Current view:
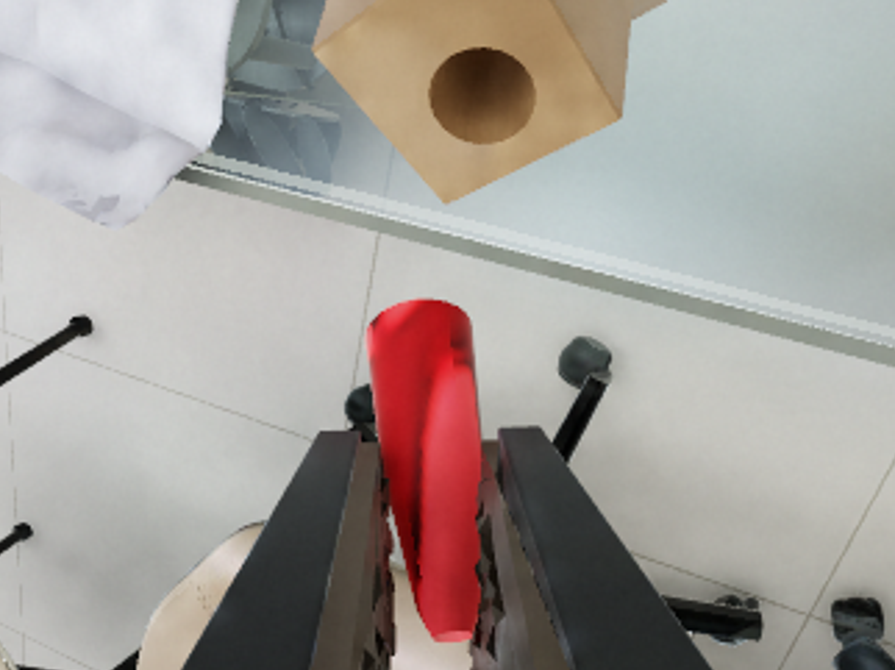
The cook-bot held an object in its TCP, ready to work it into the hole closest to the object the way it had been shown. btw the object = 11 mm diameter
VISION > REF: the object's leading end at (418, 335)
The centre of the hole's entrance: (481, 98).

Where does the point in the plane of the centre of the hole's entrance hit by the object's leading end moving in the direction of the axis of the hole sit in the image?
(462, 110)

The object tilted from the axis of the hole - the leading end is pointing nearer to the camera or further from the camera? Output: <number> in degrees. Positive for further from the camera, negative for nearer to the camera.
2

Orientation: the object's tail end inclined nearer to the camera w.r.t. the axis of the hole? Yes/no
Yes

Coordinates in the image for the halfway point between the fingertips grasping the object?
(430, 554)

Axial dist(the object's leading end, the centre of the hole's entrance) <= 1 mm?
No

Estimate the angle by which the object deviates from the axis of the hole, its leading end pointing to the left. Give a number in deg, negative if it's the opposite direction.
14

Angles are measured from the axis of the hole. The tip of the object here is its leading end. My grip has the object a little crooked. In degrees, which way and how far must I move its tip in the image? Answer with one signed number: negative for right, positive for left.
-14°

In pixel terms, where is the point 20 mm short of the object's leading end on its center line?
(438, 510)

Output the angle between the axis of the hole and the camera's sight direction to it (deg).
38

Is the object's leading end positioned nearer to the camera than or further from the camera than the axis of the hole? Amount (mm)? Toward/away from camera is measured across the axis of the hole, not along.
1.9 mm further

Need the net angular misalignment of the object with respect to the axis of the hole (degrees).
14
